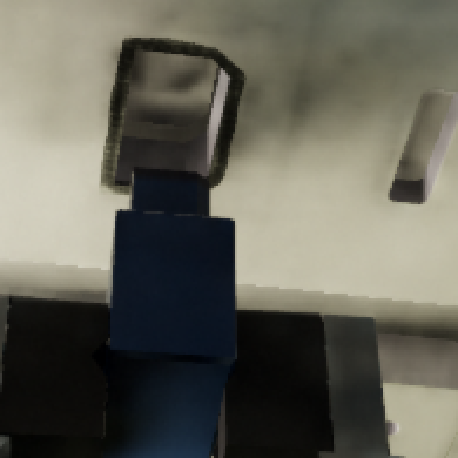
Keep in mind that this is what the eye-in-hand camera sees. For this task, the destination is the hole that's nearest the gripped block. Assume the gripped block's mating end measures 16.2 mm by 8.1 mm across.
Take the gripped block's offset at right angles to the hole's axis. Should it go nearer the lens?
Yes
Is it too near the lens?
No
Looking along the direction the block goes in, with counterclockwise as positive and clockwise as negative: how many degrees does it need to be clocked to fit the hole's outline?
-2.2°
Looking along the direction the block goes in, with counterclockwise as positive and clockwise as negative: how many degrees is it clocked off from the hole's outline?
2.2°
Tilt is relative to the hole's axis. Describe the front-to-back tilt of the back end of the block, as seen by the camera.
Leaning away from the camera
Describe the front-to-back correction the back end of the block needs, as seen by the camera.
Leaning toward the camera
